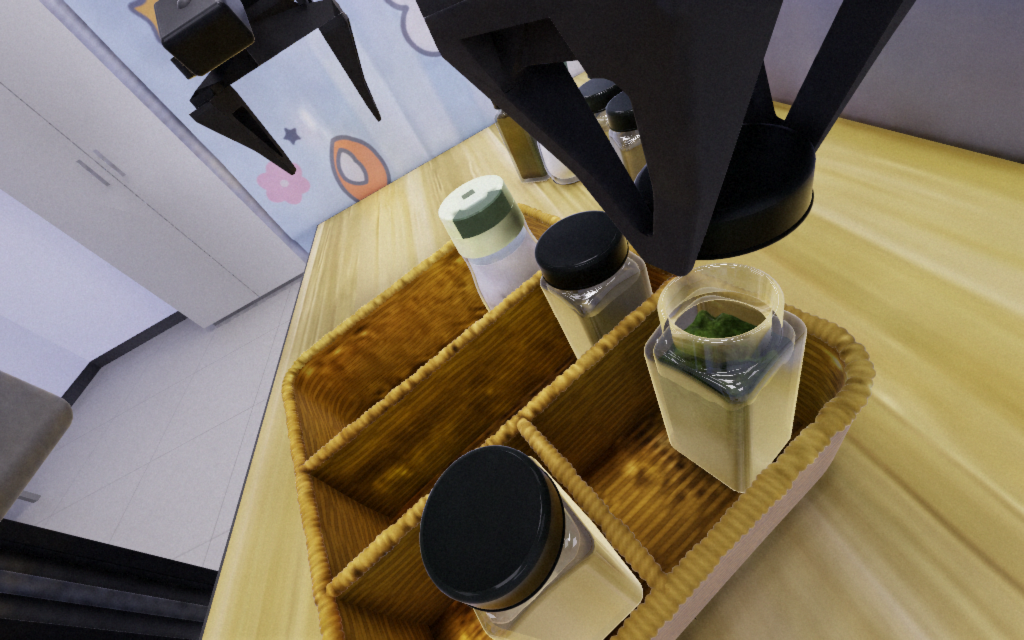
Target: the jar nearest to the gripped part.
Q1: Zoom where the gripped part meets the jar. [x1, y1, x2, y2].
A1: [460, 110, 790, 440]
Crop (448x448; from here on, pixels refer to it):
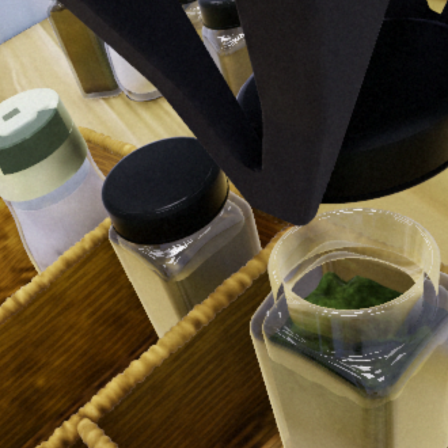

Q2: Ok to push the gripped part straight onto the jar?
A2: No. Move the gripped part 0.0023 m left and 0.0050 m closer to the camera. Then guide it straight on.

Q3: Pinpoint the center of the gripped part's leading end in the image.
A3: (349, 133)

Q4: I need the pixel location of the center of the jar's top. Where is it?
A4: (347, 257)

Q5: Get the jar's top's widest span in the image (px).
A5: 173

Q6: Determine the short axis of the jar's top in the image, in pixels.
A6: 112

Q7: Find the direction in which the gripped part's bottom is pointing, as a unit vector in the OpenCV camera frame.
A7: [0.40, 0.64, 0.65]

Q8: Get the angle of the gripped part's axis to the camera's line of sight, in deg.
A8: 54

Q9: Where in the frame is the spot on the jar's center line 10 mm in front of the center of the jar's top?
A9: (345, 228)

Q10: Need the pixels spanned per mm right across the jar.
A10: 4.6

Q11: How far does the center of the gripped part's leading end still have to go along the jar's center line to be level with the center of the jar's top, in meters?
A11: 0.0325 m

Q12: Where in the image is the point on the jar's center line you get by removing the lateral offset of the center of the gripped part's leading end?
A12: (338, 150)

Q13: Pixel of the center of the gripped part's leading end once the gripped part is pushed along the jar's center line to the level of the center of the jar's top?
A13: (356, 241)
